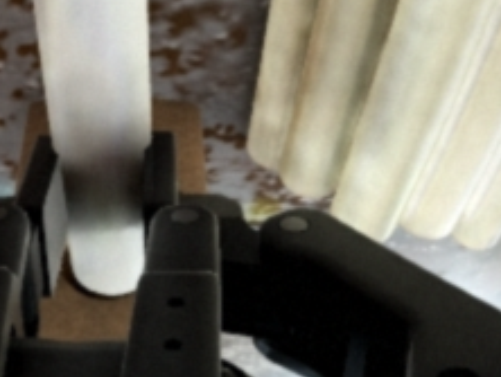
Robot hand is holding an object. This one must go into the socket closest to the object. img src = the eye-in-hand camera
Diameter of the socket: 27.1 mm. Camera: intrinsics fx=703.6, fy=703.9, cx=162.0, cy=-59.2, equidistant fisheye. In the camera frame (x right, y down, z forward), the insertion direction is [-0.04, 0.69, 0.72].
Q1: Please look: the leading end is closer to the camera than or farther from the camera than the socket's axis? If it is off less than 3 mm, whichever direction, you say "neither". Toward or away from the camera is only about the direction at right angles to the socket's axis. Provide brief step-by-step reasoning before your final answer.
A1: Leading end at (113, 263), socket at (106, 253)
Gap along the axis ≈ 7.8 mm
Pushed straight in, it lands at (114, 271)
Its miss has a component of 18.0 px closer to the camera
Scale that way ≈ 3.35 px/mm
Offset = 18.0 / 3.35 = 5.4 mm
Final answer: Closer

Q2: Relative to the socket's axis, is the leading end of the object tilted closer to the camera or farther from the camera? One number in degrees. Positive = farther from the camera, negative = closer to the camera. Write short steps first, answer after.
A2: If it were straight, the object would be seen about 17° from end-on
It's seen about 38° from end-on
Its tail end leans 38 - 17 = 21° farther from the camera, so its leading end points closer to the camera
Final answer: -21
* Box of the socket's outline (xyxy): [57, 210, 154, 299]
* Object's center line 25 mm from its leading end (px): (107, 200)
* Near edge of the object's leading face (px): (117, 295)
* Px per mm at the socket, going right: 3.6
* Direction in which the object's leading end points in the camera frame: [0.02, 0.90, 0.43]
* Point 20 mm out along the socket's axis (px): (103, 229)
